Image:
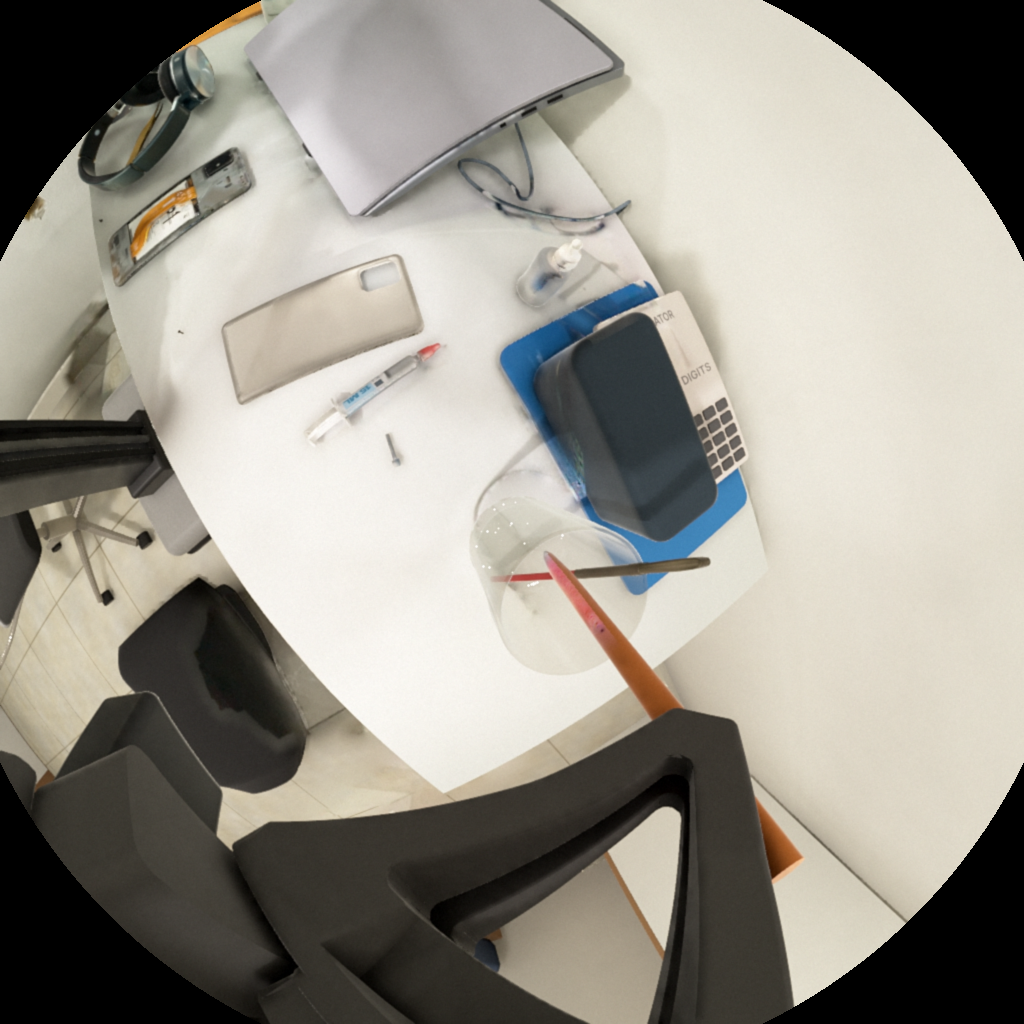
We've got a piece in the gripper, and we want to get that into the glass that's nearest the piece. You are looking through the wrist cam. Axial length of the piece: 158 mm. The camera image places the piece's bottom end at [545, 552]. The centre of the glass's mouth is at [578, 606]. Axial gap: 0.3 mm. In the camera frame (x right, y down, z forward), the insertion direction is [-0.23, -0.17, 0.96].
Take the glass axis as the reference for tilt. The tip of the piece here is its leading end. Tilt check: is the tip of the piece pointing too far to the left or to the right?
right
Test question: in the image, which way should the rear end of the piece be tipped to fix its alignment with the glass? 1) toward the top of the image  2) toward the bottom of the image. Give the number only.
1
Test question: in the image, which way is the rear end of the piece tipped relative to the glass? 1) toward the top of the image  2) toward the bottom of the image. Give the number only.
2
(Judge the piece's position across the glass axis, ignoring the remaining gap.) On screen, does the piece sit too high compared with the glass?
Yes
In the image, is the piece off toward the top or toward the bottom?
Top
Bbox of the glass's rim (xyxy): [501, 530, 645, 672]
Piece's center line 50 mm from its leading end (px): [580, 598]
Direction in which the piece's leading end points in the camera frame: [-0.17, -0.23, 0.96]
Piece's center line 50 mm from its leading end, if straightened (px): [589, 590]
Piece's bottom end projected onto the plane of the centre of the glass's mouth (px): [545, 552]
